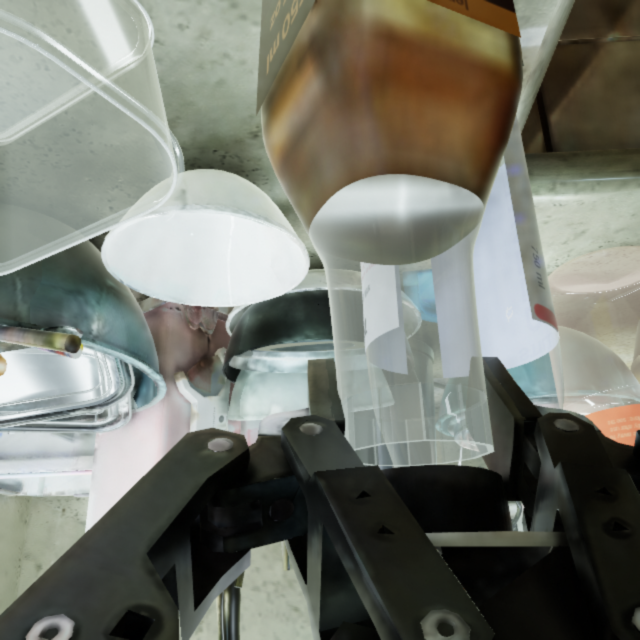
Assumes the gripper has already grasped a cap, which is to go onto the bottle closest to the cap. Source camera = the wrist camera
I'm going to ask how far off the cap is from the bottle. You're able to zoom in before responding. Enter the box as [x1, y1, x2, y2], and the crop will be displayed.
[250, 310, 530, 590]
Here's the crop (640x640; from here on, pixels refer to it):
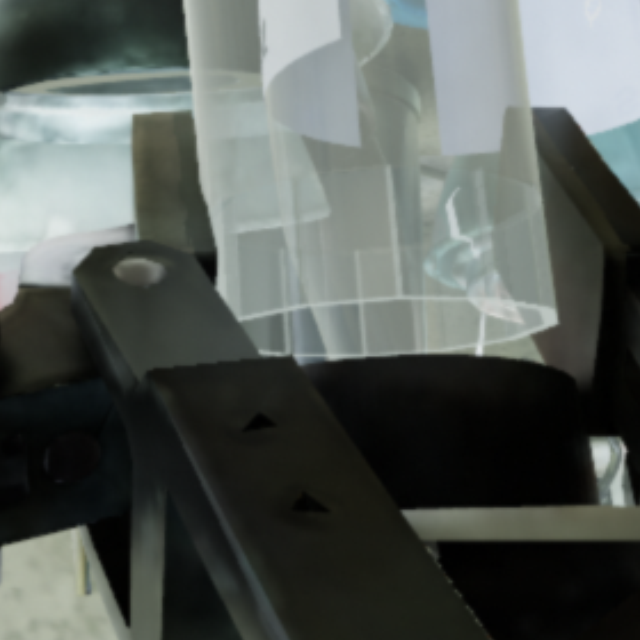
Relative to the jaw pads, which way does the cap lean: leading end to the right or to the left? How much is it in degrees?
0°
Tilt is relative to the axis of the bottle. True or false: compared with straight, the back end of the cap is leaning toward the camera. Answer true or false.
true
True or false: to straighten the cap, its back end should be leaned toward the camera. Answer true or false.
false
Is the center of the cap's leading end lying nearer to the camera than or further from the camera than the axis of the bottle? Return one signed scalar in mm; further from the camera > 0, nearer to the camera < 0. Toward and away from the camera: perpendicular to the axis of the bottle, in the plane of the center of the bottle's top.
10.8
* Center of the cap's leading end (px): (382, 403)
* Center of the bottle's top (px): (379, 330)
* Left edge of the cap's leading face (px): (191, 415)
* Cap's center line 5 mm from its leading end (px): (387, 451)
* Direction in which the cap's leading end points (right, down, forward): [-0.03, -0.88, 0.47]
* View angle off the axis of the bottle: 81°
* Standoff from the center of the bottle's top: 5.9 mm
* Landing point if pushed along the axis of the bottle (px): (377, 346)
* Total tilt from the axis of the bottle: 6°
